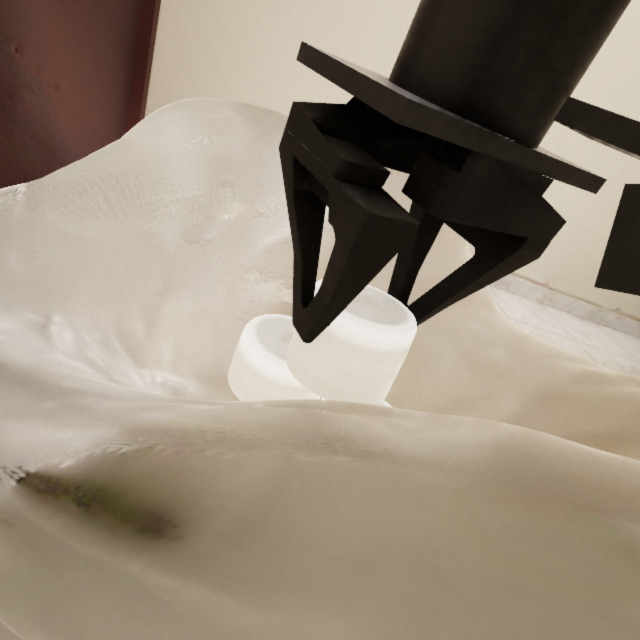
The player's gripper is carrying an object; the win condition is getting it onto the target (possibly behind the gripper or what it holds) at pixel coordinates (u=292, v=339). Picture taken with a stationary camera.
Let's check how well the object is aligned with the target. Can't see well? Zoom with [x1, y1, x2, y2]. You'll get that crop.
[160, 250, 500, 590]
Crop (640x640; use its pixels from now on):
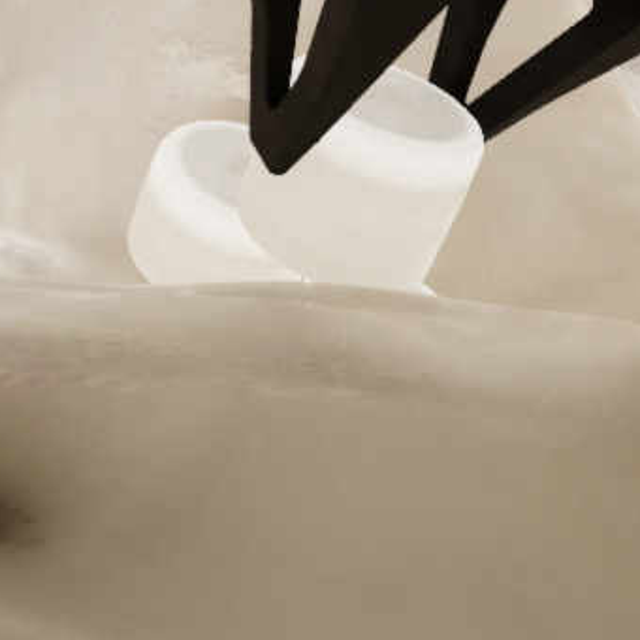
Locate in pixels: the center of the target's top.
(248, 167)
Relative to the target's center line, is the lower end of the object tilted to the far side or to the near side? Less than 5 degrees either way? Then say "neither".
neither
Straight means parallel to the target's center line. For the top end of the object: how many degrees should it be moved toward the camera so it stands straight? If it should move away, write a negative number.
+3°
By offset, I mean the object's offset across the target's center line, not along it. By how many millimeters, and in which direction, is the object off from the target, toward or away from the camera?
14.0 mm toward the camera
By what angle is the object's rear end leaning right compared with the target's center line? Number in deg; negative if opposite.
-3
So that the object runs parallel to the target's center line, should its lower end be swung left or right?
left
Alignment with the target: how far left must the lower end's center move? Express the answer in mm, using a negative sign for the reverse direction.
+27.9
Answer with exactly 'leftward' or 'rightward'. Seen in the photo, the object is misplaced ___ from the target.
rightward
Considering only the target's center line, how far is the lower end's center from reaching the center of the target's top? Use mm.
3.0 mm
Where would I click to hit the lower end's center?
(334, 226)
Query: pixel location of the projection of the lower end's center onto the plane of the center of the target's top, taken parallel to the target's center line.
(330, 235)
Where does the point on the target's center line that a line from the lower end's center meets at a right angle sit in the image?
(252, 159)
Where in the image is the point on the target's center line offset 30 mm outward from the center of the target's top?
(284, 78)
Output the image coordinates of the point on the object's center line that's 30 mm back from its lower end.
(374, 130)
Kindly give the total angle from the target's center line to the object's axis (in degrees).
4 degrees
